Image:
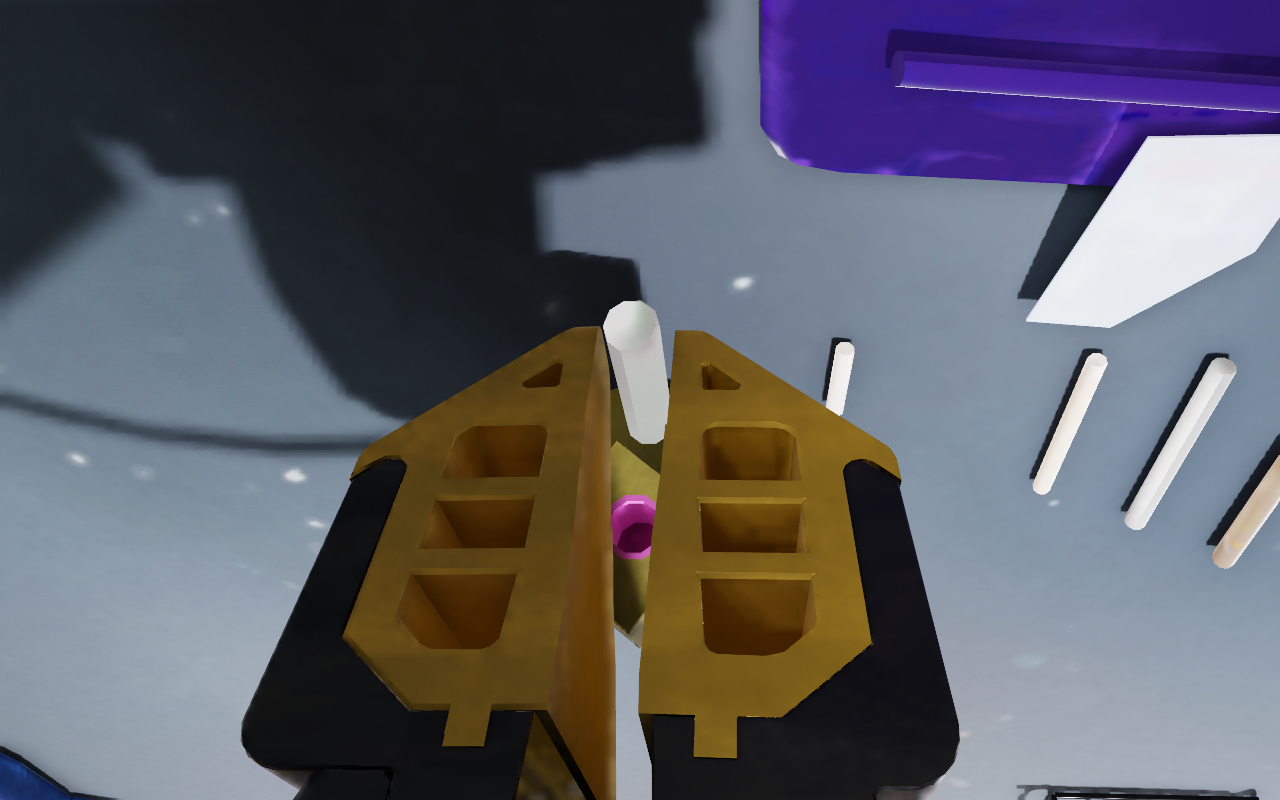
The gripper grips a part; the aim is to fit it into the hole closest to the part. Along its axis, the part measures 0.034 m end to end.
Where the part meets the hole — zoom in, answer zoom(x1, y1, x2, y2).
zoom(500, 260, 820, 580)
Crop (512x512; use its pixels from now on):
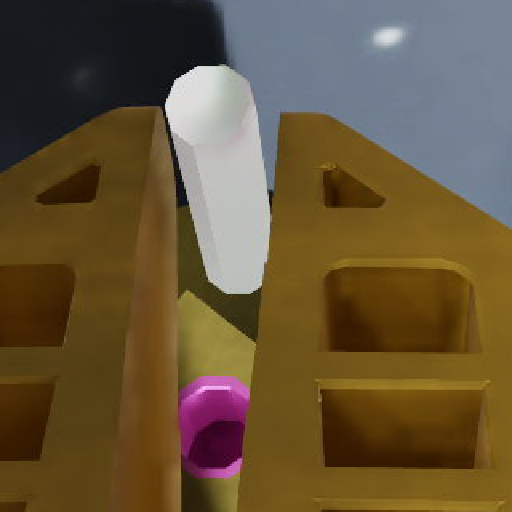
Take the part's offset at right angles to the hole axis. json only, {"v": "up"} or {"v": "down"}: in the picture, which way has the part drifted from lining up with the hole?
{"v": "up"}
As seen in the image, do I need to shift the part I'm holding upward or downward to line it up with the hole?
downward
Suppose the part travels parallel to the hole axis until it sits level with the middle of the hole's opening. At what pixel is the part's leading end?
[252, 328]
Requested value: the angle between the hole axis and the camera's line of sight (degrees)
11 degrees
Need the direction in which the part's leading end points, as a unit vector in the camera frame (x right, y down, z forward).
[0.08, 0.37, 0.93]
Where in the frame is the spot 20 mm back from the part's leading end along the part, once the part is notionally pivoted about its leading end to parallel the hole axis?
[228, 195]
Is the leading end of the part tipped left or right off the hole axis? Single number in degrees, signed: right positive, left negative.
1
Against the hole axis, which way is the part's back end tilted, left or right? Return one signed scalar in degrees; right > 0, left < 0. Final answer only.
-1
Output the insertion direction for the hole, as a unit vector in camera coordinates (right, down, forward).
[0.06, 0.29, 0.96]
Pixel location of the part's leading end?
[240, 261]
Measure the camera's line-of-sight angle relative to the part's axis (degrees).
21 degrees
